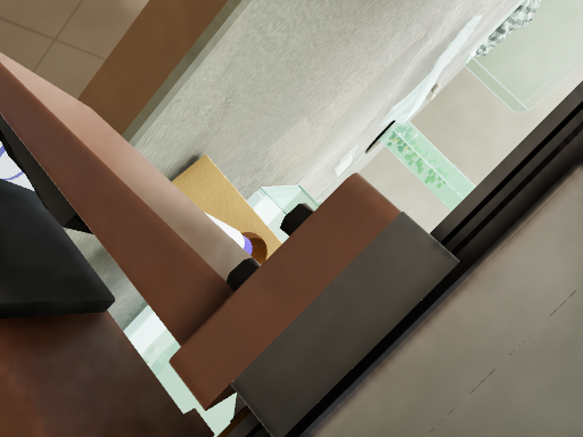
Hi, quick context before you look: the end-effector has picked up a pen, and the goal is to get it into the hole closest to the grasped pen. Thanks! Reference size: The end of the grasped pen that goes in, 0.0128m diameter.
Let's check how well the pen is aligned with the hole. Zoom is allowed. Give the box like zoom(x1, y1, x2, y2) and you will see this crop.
zoom(170, 200, 290, 320)
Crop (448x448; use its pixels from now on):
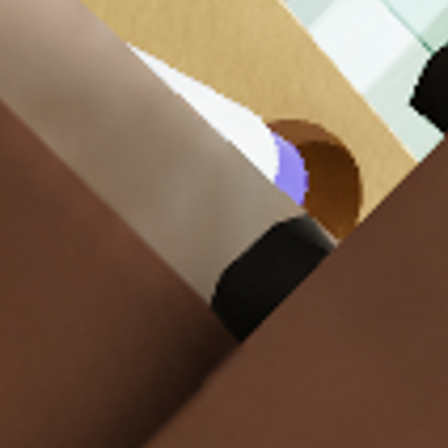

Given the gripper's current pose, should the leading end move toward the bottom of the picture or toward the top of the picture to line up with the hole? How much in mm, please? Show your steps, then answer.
Leading end at [259, 188], hole at [288, 194]
Gap along the axis ≈ 9.3 mm
Pushed straight in, it lands at [269, 191]
Its miss has a component of 3.5 px toward the top of the picture
Scale that way ≈ 9.23 px/mm
Offset = 3.5 / 9.23 = 0.4 mm
So: 0.4 mm down

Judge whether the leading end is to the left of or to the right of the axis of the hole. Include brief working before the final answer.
Leading end at [259, 188], hole at [288, 194]
Gap along the axis ≈ 9.3 mm
Pushed straight in, it lands at [269, 191]
Its miss has a component of 19.1 px to the left
Scale that way ≈ 9.12 px/mm
Offset = 19.1 / 9.12 = 2.1 mm
So: Left
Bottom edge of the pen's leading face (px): [253, 242]
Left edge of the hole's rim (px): [213, 194]
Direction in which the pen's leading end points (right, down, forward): [0.36, 0.29, 0.88]
